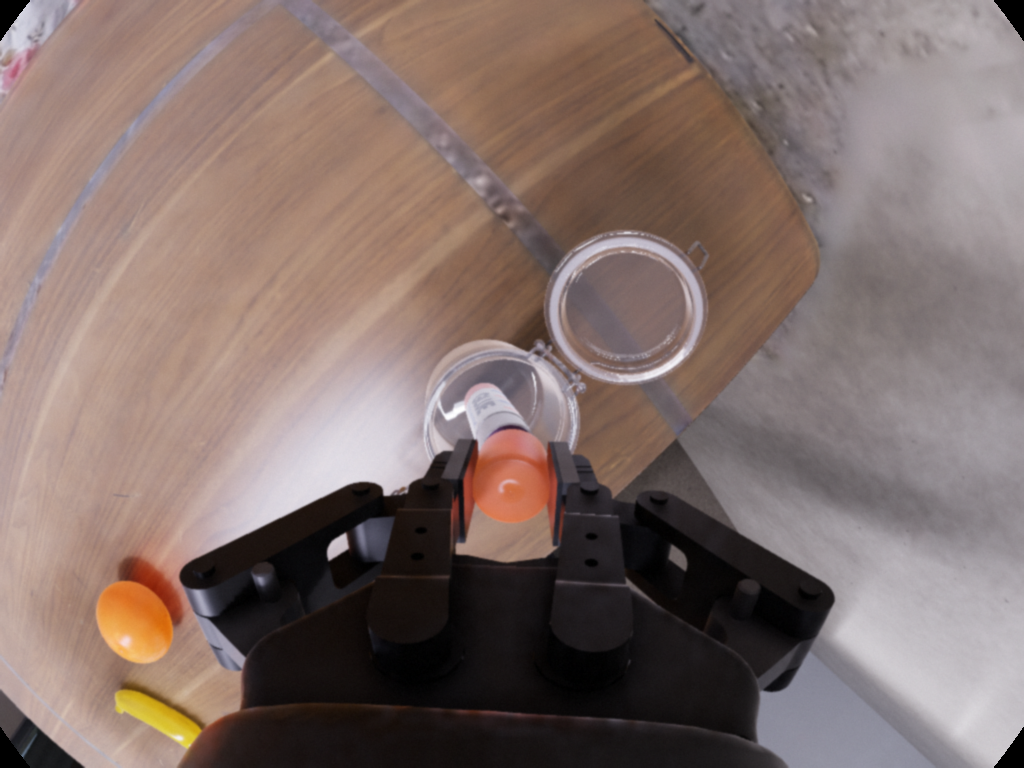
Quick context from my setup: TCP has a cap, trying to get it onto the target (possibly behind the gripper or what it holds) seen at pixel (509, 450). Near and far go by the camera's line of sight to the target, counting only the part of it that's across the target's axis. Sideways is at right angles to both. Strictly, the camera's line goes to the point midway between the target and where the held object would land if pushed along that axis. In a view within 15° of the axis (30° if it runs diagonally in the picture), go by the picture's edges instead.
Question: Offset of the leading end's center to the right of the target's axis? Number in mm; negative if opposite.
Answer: -1.1
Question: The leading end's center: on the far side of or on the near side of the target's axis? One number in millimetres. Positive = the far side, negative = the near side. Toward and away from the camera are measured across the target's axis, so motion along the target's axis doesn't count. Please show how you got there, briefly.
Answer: Leading end at (512,461), target at (509,450)
Gap along the axis ≈ 19.7 mm
Pushed straight on, it lands at (504,445)
Its miss has a component of 6.5 px to the near side
Scale that way ≈ 2.14 px/mm
Offset = 6.5 / 2.14 = 3.0 mm
=> -3.0
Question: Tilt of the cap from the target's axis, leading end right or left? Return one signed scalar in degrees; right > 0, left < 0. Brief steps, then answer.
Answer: Leading end at (512,461)
20 mm back along its center line: (511,484)
If it were straight, that would be at (523,481)
The difference has a component of 12.0 px left
At about 2.88 px/mm, that's 12.0 / 2.88 = 4.2 mm
Its tail end leans asin(4.2 / 20) = 12° that way, so its leading end points right
=> +12
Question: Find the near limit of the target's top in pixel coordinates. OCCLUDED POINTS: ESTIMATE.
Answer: (497,426)
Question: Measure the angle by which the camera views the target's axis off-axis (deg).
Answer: 21°
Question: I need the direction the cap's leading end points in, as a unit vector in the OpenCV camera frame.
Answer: [0.02, -0.23, 0.97]
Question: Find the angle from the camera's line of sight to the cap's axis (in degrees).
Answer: 24°
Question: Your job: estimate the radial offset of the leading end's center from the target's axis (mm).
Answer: 3.2 mm
